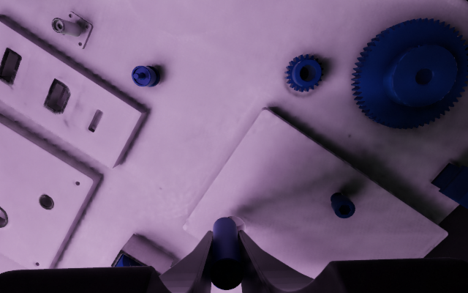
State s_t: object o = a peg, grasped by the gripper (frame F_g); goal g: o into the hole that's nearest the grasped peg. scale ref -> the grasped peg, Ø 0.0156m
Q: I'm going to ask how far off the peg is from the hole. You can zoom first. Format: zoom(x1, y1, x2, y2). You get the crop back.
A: zoom(110, 133, 270, 293)
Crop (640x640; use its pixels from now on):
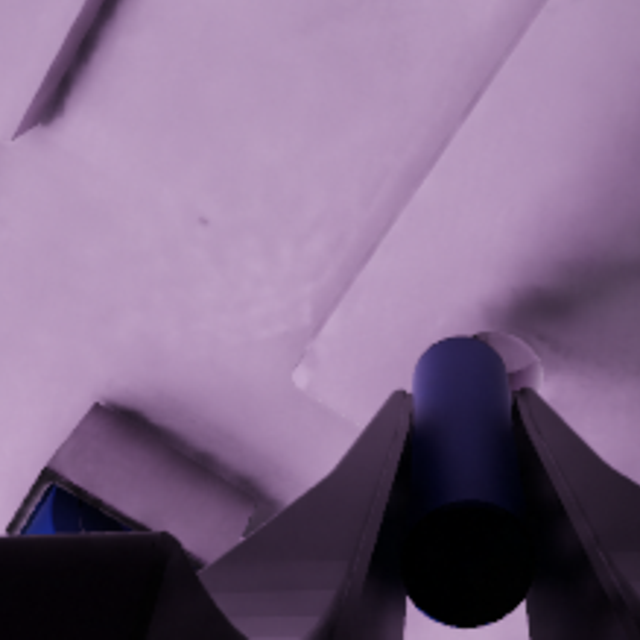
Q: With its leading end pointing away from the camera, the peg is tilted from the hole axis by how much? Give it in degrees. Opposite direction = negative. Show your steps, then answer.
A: If it were straight, the peg would be seen about 34° from end-on
It's seen about 24° from end-on
Its rear end leans 34 - 24 = 10° toward the camera, so its leading end points away from the camera
=> 10
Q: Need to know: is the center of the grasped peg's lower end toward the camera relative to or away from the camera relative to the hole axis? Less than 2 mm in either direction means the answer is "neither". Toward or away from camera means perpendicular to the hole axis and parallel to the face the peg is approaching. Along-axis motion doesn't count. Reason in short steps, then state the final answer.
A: Leading end at [460, 380], hole at [494, 374]
Gap along the axis ≈ 15.2 mm
Pushed straight in, it lands at [470, 331]
Its miss has a component of 37.6 px toward the camera
Scale that way ≈ 4.95 px/mm
Offset = 37.6 / 4.95 = 7.6 mm
=> toward
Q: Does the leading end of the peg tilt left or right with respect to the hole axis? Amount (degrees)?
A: 7° left
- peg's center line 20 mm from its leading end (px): [462, 441]
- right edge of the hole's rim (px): [541, 383]
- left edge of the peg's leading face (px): [412, 373]
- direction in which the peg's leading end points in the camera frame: [-0.06, -0.10, 0.99]
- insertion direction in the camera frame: [0.09, -0.26, 0.96]
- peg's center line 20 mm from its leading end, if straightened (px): [442, 461]
